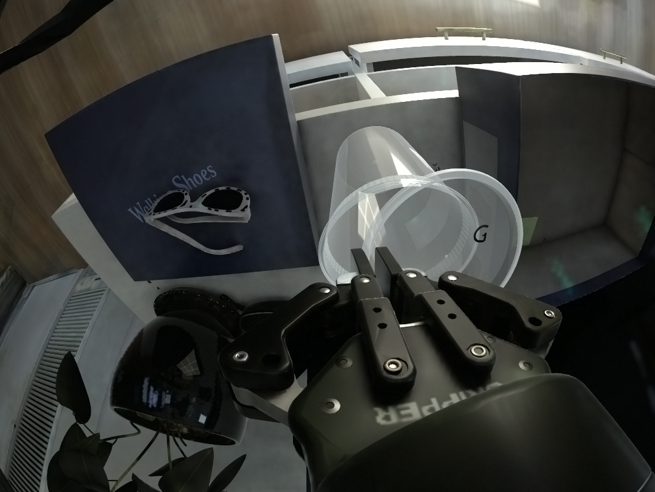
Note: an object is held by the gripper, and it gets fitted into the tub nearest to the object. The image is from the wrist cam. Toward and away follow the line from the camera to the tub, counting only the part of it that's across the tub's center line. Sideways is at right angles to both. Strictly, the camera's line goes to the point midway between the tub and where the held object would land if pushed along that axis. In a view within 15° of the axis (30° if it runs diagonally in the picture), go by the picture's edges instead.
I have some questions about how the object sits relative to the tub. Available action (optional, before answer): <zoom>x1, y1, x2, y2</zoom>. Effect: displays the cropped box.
<zoom>220, 0, 610, 390</zoom>
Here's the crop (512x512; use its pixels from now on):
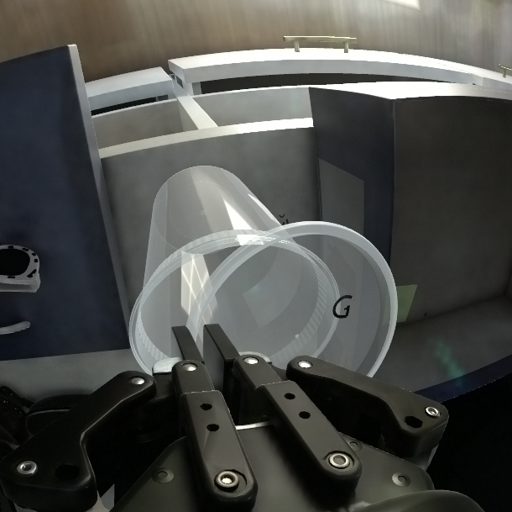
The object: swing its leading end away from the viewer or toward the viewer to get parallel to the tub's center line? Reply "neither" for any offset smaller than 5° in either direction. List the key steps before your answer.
Leading end at [296, 335]
10 mm back along its center line: [304, 345]
If it were straight, that would be at [302, 350]
The difference has a component of 2.9 px toward the viewer
At about 1.29 px/mm, that's 2.9 / 1.29 = 2.2 mm
Its rear end leans asin(2.2 / 10) = 13° that way, so its leading end points away from the viewer
=> toward
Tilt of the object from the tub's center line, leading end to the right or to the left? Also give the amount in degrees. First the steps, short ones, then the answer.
Leading end at [296, 335]
10 mm back along its center line: [304, 345]
If it were straight, that would be at [302, 350]
The difference has a component of 3.1 px to the right
At about 2.05 px/mm, that's 3.1 / 2.05 = 1.5 mm
Its rear end leans asin(1.5 / 10) = 9° that way, so its leading end points to the left
=> left, 9°
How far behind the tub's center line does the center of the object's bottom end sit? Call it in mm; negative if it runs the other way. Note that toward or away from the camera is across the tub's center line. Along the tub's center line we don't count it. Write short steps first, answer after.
Leading end at [296, 335], tub at [238, 333]
Gap along the axis ≈ 16.7 mm
Pushed straight in, it lands at [286, 313]
Its miss has a component of 2.0 px toward the viewer
Scale that way ≈ 1.3 px/mm
Offset = 2.0 / 1.3 = 1.5 mm
=> -1.5
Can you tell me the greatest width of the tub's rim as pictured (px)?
203 px
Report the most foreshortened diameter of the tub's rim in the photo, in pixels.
143 px
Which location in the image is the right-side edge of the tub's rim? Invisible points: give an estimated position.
[334, 297]
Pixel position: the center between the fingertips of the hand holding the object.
[193, 345]
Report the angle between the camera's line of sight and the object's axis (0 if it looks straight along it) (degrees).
39°
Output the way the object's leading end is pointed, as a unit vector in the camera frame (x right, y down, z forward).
[-0.05, -0.46, 0.89]
